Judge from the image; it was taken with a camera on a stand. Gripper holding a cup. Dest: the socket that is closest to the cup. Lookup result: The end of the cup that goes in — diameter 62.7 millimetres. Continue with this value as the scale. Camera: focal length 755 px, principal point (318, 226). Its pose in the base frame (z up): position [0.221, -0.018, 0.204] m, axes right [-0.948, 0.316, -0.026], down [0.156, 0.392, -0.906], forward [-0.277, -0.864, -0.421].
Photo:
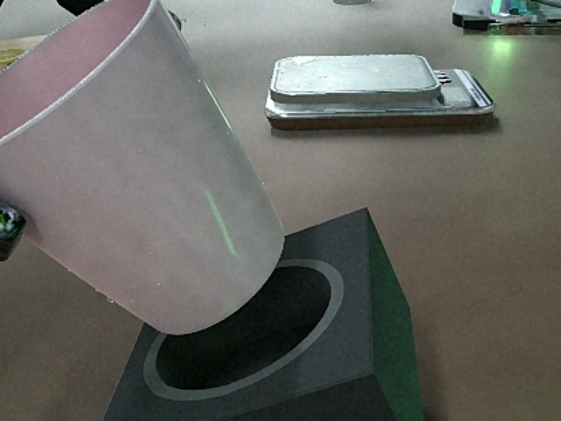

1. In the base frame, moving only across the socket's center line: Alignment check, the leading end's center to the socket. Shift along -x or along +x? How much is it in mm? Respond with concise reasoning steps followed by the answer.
Move right ≈ -0.8 mm, along [-0.94, -0.04, 0.35]
Move farther from the camera ≈ -5.2 mm, along [0.00, -0.99, -0.11]
x: -0.8 × -0.94 + -5.2 × 0.0 = 0.8 mm
So: 0.8 mm +x
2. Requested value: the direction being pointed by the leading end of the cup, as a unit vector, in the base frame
[-0.51, -0.03, -0.86]
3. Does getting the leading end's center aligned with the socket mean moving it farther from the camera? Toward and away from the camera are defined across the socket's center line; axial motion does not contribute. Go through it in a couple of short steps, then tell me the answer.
Leading end at (218, 272), socket at (242, 322)
Gap along the axis ≈ 18.2 mm
Pushed straight in, it lands at (241, 315)
Its miss has a component of 7.2 px farther from the camera
Scale that way ≈ 1.36 px/mm
Offset = 7.2 / 1.36 = 5.3 mm
So: No
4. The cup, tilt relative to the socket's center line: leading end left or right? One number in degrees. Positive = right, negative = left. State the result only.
11
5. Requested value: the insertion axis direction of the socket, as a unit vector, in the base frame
[-0.35, 0.10, -0.93]
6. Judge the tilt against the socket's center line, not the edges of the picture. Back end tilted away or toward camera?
toward
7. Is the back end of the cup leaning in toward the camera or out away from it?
toward
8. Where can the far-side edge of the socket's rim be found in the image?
(223, 287)
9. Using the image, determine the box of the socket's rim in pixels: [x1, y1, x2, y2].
[155, 266, 330, 390]
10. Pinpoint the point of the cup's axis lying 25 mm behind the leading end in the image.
(172, 220)
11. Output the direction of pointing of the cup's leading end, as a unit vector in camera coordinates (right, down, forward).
[0.50, 0.68, 0.53]
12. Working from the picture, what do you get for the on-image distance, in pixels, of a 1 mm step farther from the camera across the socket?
1.4
